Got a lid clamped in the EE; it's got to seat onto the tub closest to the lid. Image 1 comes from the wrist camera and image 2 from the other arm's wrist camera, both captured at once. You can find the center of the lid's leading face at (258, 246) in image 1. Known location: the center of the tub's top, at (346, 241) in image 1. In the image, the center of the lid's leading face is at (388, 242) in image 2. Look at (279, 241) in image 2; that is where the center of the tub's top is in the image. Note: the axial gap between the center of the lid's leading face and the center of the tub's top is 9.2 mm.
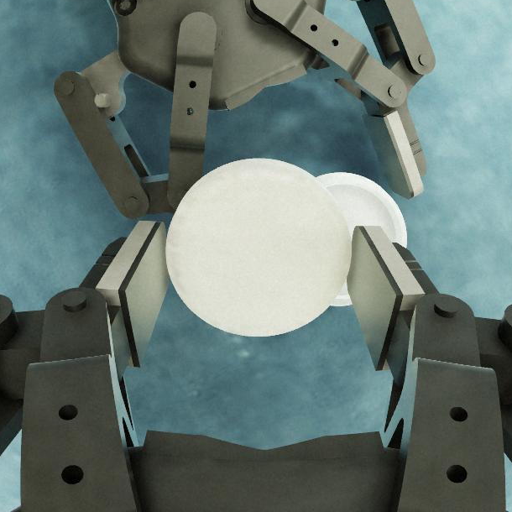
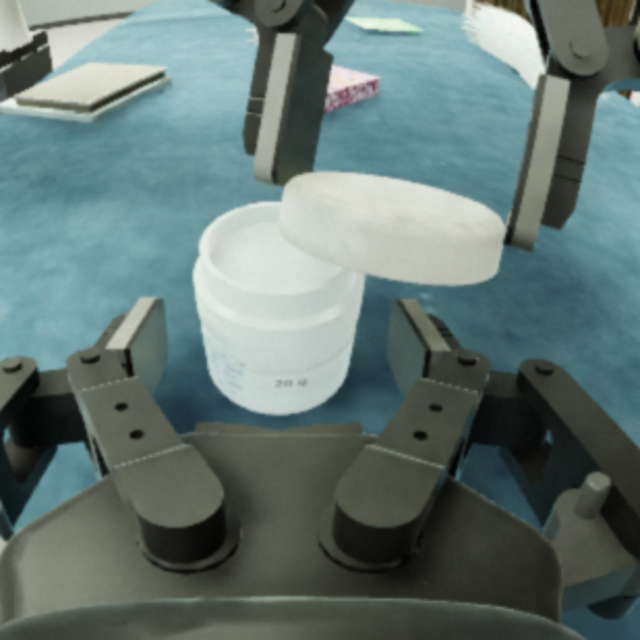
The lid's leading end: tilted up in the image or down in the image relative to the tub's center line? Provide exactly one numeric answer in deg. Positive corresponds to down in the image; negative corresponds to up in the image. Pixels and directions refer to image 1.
-19

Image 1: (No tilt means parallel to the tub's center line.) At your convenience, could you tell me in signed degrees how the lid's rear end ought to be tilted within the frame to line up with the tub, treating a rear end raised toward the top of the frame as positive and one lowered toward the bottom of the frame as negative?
+19°

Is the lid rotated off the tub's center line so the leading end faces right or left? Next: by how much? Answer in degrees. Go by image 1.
Left, 2 degrees

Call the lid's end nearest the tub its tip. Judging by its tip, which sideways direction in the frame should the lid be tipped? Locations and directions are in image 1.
Right

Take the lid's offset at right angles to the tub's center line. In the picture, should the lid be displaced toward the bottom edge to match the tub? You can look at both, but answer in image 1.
No

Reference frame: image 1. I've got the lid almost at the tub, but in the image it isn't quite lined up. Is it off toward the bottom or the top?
bottom

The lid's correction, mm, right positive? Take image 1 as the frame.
30 mm
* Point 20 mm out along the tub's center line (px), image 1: (360, 244)
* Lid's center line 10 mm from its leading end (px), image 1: (259, 259)
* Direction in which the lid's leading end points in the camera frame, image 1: [-0.01, -0.24, 0.97]
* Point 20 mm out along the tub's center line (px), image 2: (280, 176)
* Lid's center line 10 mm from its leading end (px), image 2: (396, 203)
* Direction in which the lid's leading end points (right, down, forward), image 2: [-0.12, 0.92, 0.37]
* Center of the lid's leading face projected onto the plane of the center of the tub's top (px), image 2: (383, 271)
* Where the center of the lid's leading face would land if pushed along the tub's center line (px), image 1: (259, 244)
